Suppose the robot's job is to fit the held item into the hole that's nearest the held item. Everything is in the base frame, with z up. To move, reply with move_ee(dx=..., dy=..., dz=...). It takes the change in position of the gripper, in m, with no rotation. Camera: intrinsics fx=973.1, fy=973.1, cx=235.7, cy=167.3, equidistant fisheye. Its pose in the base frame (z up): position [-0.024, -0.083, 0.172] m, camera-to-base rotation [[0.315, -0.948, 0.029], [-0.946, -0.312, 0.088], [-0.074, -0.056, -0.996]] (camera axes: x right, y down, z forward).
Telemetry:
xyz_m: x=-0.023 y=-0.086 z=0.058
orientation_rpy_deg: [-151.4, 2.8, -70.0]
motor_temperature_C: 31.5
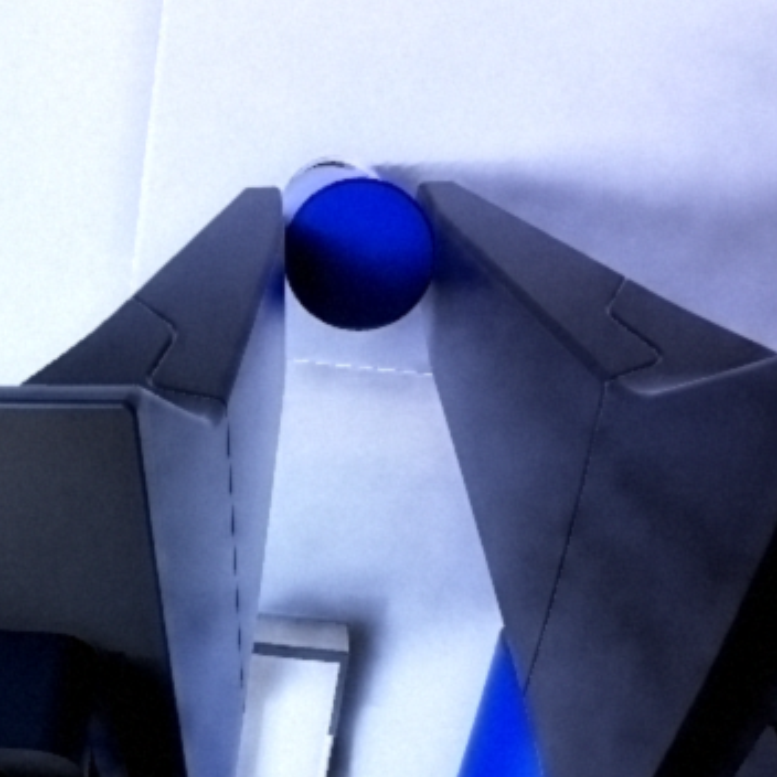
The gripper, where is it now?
x=-0.023 y=-0.086 z=0.058

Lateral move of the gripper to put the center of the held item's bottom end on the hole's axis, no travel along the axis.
move_ee(dx=0.002, dy=-0.001, dz=0.000)
